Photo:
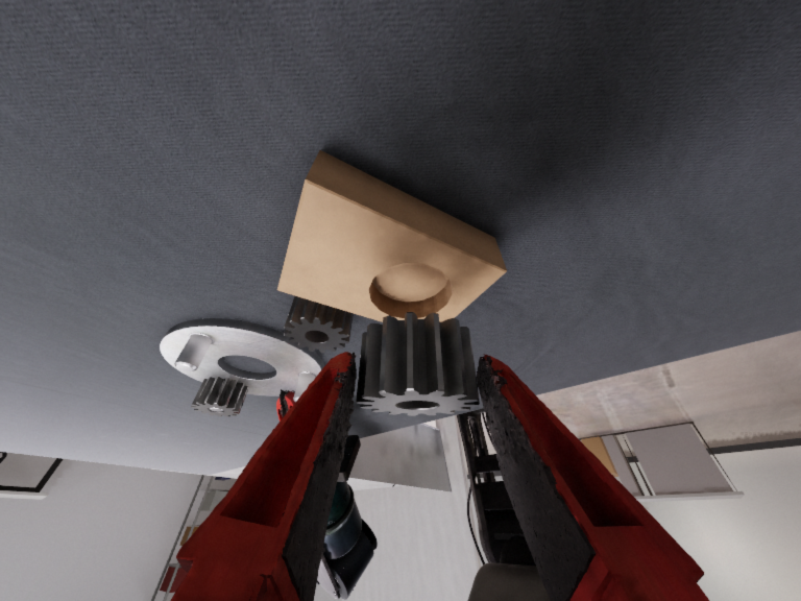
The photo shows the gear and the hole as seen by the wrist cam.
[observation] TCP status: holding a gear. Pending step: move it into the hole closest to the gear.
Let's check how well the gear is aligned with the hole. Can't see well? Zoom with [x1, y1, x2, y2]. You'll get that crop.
[180, 150, 540, 510]
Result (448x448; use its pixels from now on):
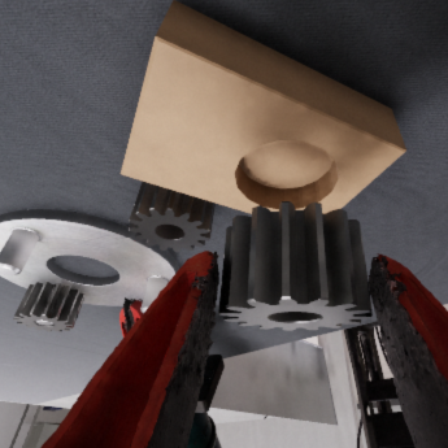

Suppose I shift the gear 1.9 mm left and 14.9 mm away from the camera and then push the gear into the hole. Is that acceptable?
Not yet. Tilt the gear's back end 8 degrees toward the camera, pivoting on its leading end. Then make that move, and push it straight in.

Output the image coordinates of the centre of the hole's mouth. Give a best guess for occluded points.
(286, 179)

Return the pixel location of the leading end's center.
(293, 233)

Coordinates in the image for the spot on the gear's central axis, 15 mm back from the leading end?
(294, 279)

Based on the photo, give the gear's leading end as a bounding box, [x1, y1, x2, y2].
[226, 200, 360, 256]

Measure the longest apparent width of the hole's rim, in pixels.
103 px

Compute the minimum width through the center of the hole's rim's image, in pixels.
69 px

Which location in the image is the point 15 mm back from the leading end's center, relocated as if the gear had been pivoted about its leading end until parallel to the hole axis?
(295, 277)

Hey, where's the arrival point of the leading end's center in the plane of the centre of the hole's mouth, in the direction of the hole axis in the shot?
(290, 153)
